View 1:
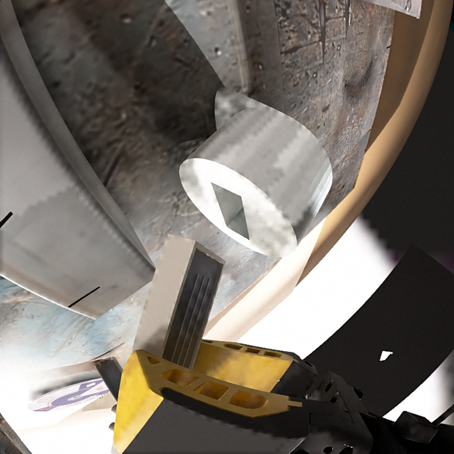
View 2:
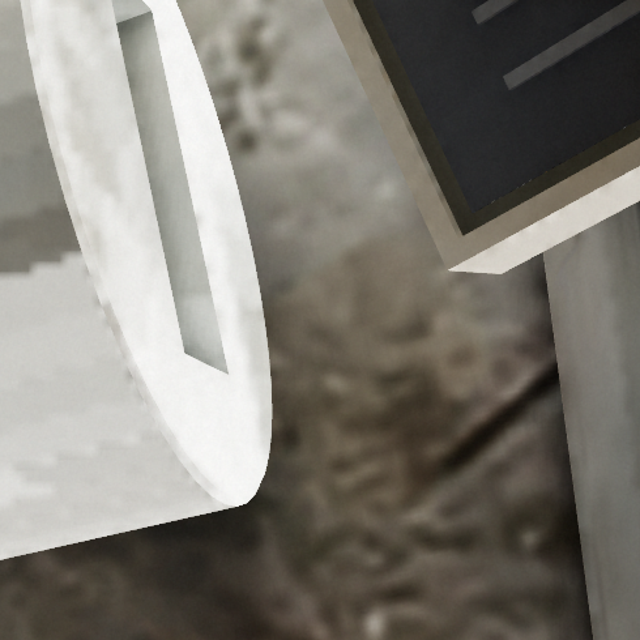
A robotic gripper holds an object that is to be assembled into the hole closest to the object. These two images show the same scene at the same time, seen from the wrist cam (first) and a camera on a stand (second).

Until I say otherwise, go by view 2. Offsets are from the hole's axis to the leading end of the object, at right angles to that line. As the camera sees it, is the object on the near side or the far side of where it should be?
the far side
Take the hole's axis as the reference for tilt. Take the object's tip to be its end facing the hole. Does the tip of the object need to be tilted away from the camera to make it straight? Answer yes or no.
no
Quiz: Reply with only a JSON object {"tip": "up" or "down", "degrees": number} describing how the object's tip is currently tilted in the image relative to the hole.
{"tip": "down", "degrees": 15}
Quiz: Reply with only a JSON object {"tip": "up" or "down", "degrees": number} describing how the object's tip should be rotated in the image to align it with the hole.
{"tip": "up", "degrees": 15}
